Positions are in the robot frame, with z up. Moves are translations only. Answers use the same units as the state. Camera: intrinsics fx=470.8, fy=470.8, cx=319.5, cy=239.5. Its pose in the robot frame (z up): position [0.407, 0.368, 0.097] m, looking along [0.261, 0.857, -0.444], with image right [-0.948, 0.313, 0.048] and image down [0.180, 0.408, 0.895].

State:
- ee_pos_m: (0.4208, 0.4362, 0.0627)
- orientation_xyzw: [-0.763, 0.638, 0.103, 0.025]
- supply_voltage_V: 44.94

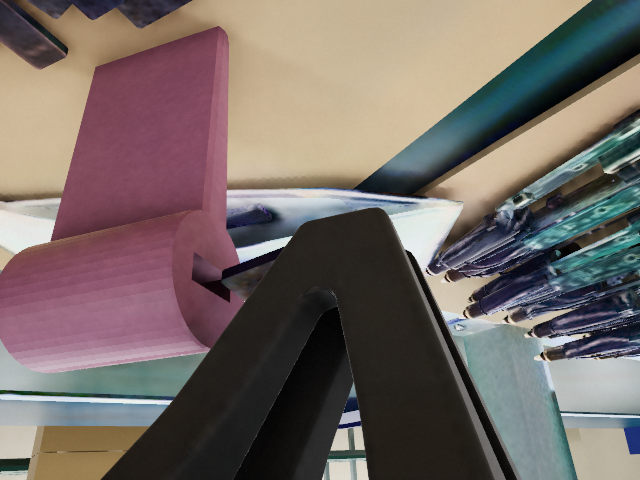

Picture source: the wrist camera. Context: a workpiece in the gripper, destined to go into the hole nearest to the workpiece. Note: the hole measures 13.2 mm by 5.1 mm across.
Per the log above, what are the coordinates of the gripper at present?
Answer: (0.4208, 0.4362, 0.0627)
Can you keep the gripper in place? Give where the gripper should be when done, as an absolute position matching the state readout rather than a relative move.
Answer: (0.4208, 0.4362, 0.0627)
